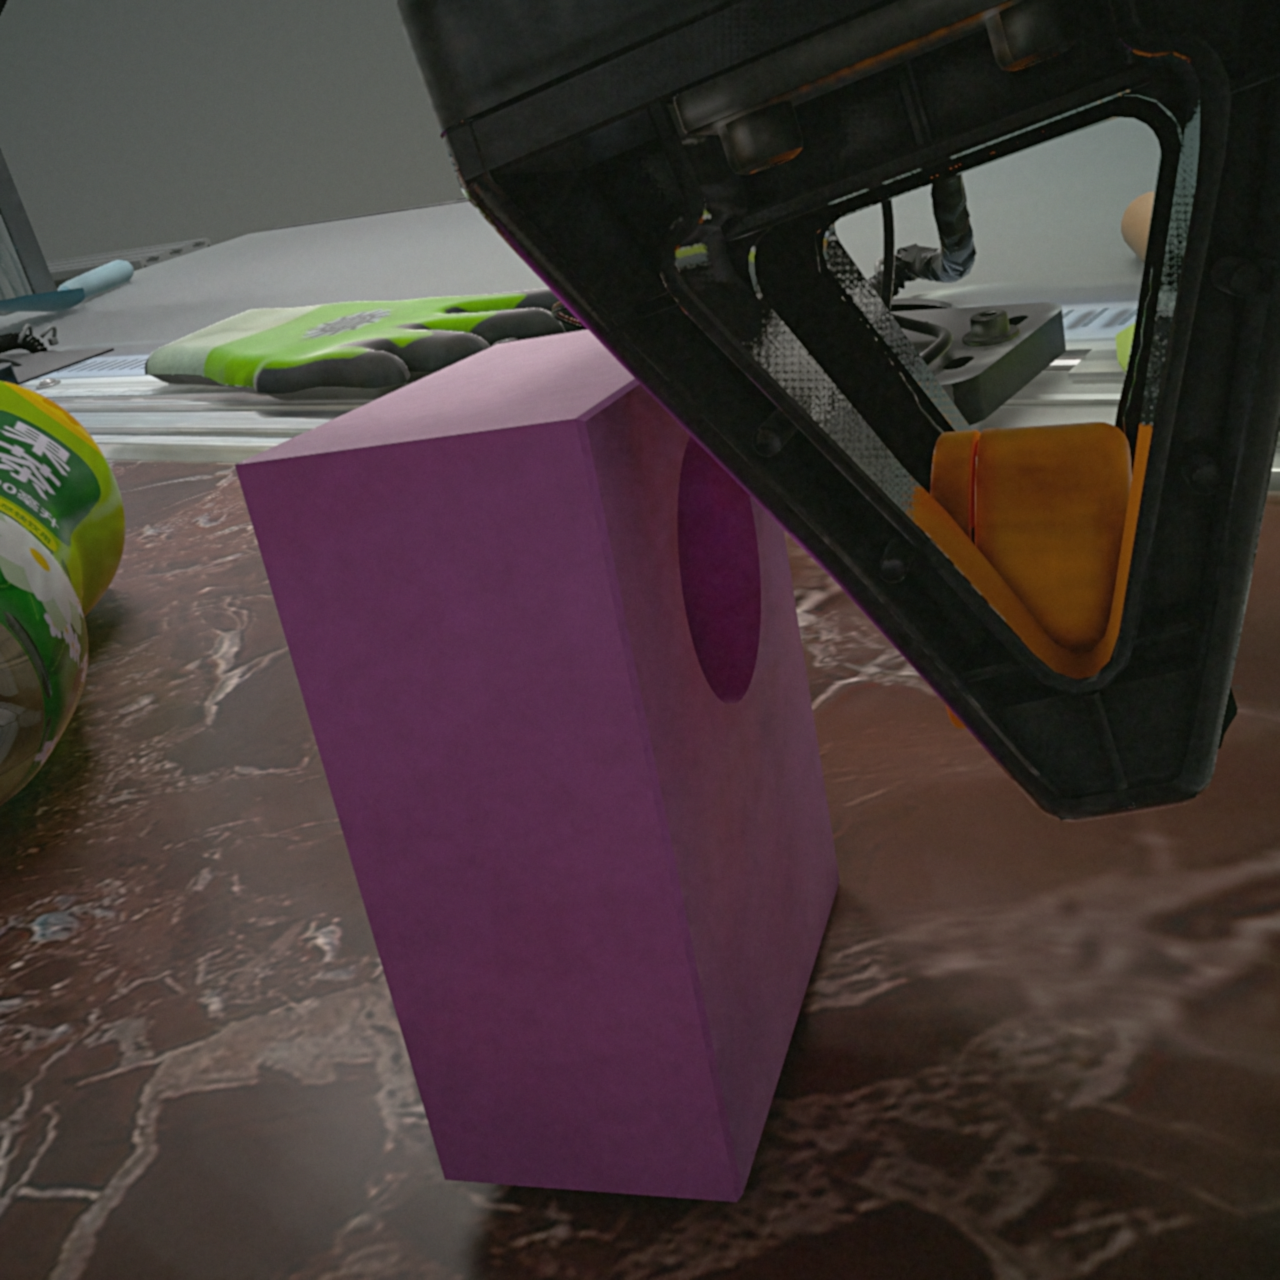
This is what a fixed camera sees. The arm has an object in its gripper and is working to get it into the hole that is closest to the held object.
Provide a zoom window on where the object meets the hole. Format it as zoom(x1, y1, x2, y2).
zoom(630, 190, 1240, 800)
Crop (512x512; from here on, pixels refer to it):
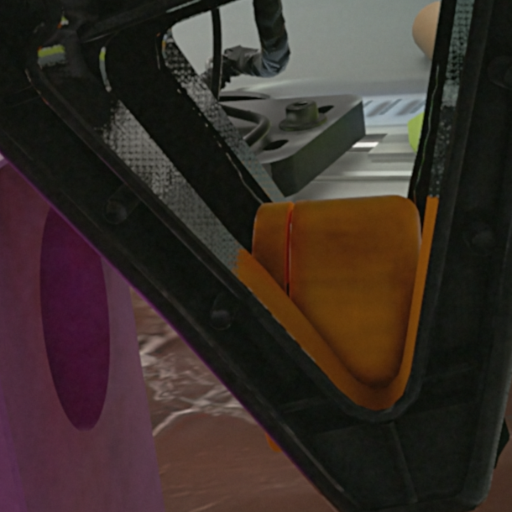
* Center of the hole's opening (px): (78, 312)
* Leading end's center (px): (268, 328)
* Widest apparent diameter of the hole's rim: 240 px
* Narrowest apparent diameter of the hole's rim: 67 px
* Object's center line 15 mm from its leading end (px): (397, 320)
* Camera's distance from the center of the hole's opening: 15.0 cm
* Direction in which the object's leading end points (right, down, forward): [-0.94, 0.04, 0.34]
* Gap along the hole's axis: 25 mm
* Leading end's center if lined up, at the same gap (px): (268, 294)
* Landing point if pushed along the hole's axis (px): (76, 344)

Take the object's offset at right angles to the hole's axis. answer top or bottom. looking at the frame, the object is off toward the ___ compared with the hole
bottom

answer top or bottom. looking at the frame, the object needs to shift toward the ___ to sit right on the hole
top

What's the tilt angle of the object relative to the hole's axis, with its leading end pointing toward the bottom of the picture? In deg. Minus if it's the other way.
-1.5

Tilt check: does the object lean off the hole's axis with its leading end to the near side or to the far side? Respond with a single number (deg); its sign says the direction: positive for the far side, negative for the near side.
-0.3

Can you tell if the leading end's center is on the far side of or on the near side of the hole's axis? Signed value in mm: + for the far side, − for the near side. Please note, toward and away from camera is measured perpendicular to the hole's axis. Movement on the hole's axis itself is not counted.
-2

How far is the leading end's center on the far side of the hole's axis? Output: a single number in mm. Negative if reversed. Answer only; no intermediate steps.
-2
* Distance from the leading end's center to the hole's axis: 5 mm
